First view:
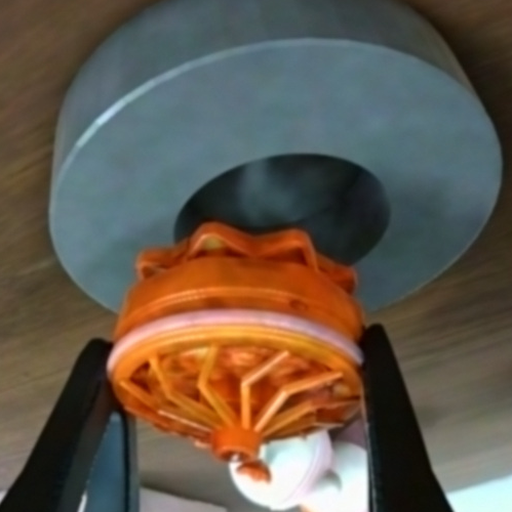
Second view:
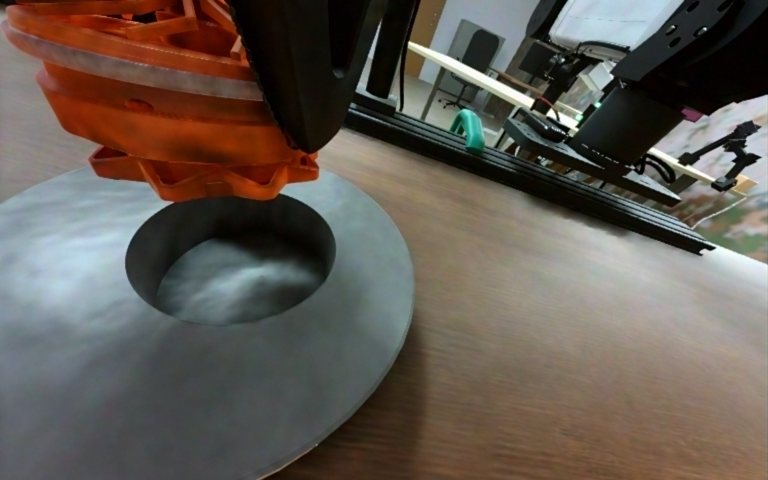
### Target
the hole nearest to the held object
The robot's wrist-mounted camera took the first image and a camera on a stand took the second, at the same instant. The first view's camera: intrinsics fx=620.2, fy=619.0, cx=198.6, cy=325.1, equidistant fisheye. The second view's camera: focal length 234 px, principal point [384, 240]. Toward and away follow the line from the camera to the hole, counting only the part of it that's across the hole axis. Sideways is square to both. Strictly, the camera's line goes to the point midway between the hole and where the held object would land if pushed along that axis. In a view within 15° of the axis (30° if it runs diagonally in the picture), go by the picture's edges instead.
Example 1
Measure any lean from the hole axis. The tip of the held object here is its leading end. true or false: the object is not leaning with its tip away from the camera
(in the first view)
false

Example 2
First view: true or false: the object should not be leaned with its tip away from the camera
true

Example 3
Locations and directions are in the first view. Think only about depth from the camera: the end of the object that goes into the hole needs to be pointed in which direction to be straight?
Toward the camera

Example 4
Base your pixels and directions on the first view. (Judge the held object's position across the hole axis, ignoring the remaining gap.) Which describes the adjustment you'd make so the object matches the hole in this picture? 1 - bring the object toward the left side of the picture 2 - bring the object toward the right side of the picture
2

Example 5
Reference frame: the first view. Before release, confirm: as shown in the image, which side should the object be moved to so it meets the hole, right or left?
Right

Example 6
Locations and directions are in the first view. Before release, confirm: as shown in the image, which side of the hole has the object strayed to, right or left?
Left

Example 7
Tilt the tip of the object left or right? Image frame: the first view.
Left

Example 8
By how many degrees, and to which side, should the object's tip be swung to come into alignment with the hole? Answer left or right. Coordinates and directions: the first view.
8 degrees, left

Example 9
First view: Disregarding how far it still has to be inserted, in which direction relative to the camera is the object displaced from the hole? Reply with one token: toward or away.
toward

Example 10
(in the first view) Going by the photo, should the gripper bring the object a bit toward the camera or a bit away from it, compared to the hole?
A bit away from the camera, 6 mm.
